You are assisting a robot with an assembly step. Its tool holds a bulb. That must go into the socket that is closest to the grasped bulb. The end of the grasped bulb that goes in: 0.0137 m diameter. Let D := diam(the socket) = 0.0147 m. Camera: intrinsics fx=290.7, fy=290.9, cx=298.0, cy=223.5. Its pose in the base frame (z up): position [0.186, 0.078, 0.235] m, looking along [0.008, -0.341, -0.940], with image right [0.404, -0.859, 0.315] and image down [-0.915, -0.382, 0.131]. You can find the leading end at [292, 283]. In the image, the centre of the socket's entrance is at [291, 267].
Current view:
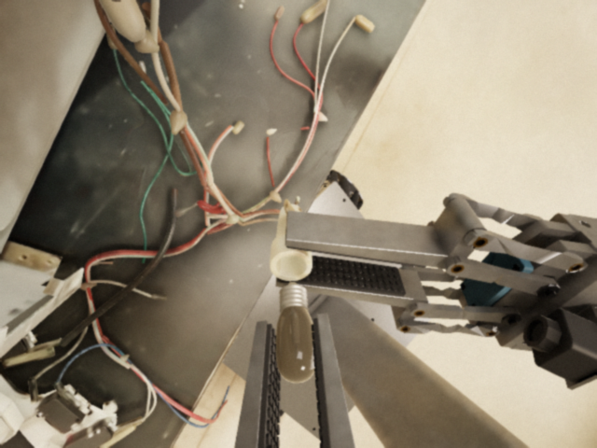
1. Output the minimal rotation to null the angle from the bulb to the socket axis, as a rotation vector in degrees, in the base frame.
[-6, 6, -4]
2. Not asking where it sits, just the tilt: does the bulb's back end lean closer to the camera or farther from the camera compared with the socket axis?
Farther
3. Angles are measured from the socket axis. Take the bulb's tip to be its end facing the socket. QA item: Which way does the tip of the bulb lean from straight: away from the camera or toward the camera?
The tip leans 9° toward the camera.
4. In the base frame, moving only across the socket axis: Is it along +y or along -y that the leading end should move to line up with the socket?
+y
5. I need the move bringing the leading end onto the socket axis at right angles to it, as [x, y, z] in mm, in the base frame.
[5.7, 4.7, 3.6]
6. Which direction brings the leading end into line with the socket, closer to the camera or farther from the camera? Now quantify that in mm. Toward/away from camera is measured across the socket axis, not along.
Closer, 8.1 mm
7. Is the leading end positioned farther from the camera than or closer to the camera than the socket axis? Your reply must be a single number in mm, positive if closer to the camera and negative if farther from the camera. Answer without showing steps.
-8.1
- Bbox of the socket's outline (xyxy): [275, 255, 306, 277]
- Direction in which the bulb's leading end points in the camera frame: [-0.07, -0.71, 0.70]
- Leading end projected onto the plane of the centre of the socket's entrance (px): [292, 278]
